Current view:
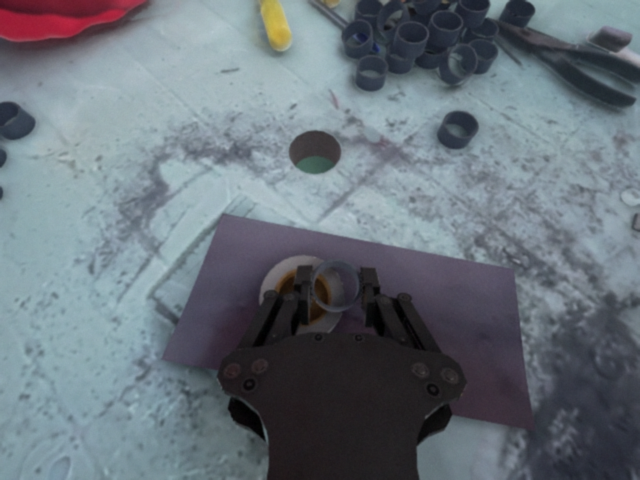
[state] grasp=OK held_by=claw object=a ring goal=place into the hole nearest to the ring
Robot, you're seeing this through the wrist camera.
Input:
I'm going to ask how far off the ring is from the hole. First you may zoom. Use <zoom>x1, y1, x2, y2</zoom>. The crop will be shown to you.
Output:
<zoom>220, 170, 440, 390</zoom>
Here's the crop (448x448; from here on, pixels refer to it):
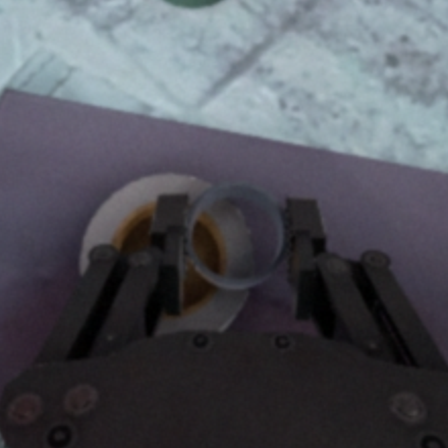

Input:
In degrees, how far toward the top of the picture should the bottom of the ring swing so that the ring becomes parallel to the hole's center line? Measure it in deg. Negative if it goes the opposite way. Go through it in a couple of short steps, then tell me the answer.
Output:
Bottom at (234, 239)
10 mm back along its center line: (236, 233)
If it were straight, that would be at (236, 232)
The difference has a component of 1.2 px toward the bottom of the picture
At about 3.44 px/mm, that's 1.2 / 3.44 = 0.3 mm
Its top leans asin(0.3 / 10) = 2° that way, so its bottom points toward the top of the picture
Answer: -2

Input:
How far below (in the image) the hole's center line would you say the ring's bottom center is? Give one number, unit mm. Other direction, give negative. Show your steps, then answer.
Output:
Bottom at (234, 239), hole at (167, 257)
Gap along the axis ≈ 3.1 mm
Pushed straight in, it lands at (234, 241)
Its miss has a component of 15.9 px toward the top of the picture
Scale that way ≈ 3.26 px/mm
Offset = 15.9 / 3.26 = 4.9 mm
Answer: -4.9

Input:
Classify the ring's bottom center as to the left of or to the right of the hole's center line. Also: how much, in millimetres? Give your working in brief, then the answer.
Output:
Bottom at (234, 239), hole at (167, 257)
Gap along the axis ≈ 3.1 mm
Pushed straight in, it lands at (234, 241)
Its miss has a component of 66.9 px right
Scale that way ≈ 3.25 px/mm
Offset = 66.9 / 3.25 = 20.6 mm
Answer: Right, 20.6 mm
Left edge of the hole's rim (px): (113, 257)
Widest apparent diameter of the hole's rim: 109 px
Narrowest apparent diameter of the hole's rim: 106 px
